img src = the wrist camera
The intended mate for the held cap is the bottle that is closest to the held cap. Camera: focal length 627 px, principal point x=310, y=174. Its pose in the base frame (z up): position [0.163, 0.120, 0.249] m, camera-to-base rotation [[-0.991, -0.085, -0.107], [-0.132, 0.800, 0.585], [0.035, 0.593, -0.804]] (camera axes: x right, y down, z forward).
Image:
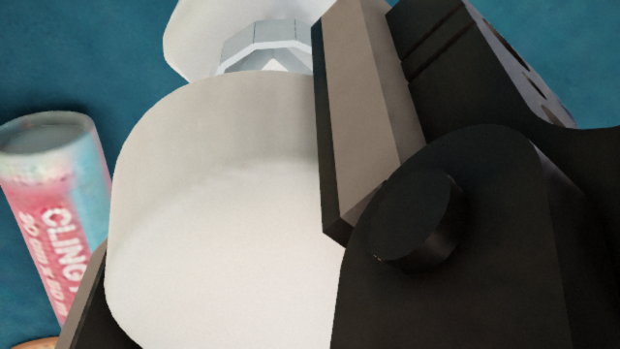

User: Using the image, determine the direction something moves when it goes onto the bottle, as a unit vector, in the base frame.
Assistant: [0.00, 0.00, -1.00]

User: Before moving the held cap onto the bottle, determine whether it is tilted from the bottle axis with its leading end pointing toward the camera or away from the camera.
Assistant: Toward

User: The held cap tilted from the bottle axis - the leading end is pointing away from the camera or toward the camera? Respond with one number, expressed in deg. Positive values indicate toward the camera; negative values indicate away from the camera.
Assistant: 7

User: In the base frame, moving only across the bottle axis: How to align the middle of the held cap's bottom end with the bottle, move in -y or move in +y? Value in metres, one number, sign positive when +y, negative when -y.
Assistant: 0.0215

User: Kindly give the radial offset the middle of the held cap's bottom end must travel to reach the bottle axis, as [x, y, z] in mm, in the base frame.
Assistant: [-3.9, 21.5, 0.0]

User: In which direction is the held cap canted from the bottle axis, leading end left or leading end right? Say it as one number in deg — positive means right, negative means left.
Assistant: -7

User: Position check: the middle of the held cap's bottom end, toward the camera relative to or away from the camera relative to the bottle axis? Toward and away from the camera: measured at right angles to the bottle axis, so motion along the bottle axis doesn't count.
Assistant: Toward

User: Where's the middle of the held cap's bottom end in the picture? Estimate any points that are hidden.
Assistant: x=267, y=195

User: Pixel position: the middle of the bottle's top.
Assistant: x=281, y=111

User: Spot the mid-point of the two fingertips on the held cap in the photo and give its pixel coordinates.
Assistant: x=275, y=197

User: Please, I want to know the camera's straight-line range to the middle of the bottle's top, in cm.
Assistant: 13.4 cm

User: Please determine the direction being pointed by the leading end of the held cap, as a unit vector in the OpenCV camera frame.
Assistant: [-0.14, -0.68, 0.72]

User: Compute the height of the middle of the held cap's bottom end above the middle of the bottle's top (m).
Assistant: 0.0564 m

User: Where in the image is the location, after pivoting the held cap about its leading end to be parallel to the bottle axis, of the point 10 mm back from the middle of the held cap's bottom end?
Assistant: x=265, y=254

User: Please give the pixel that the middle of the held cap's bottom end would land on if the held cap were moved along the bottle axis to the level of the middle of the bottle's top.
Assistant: x=272, y=12
